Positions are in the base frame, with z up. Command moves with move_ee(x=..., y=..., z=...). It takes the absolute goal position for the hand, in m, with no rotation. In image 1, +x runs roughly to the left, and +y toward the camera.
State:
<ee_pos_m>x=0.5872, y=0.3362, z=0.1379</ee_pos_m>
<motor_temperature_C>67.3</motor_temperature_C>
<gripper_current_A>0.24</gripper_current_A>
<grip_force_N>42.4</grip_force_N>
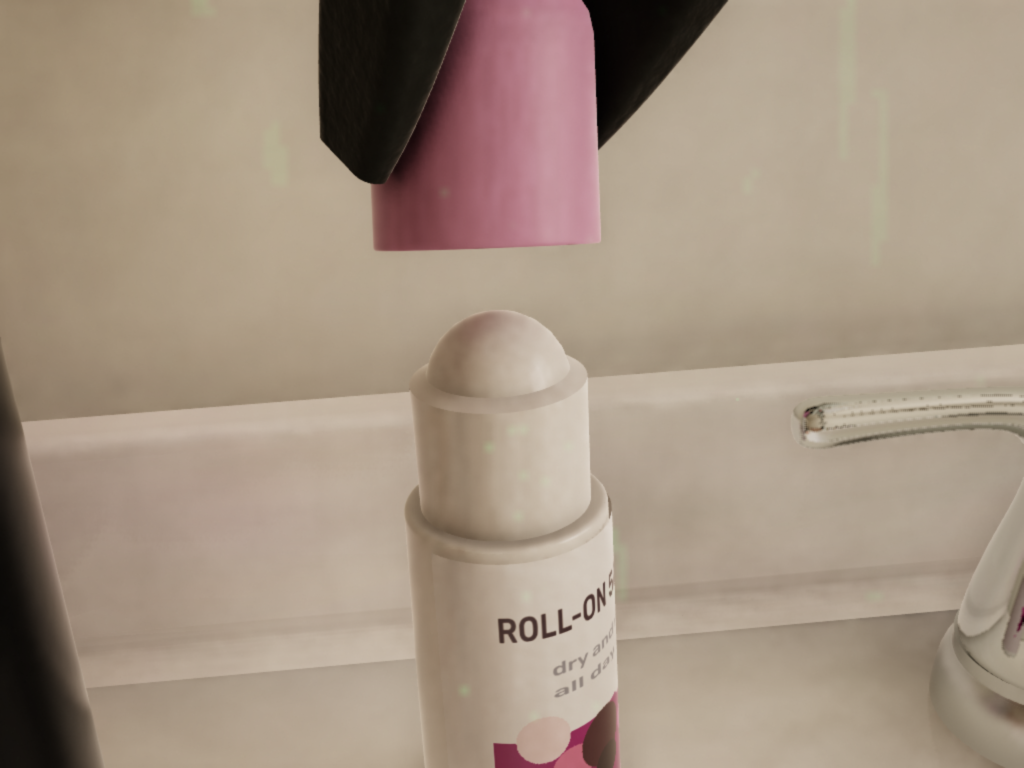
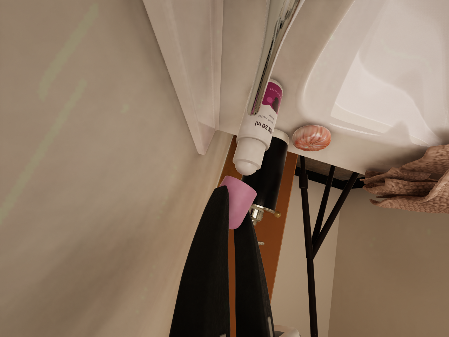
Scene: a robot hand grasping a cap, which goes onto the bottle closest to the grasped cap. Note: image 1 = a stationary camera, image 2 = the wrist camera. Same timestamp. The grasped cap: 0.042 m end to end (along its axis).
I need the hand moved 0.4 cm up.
move_ee(x=0.5872, y=0.3362, z=0.1419)
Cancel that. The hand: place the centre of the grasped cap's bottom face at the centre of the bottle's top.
move_ee(x=0.5868, y=0.3359, z=0.1262)
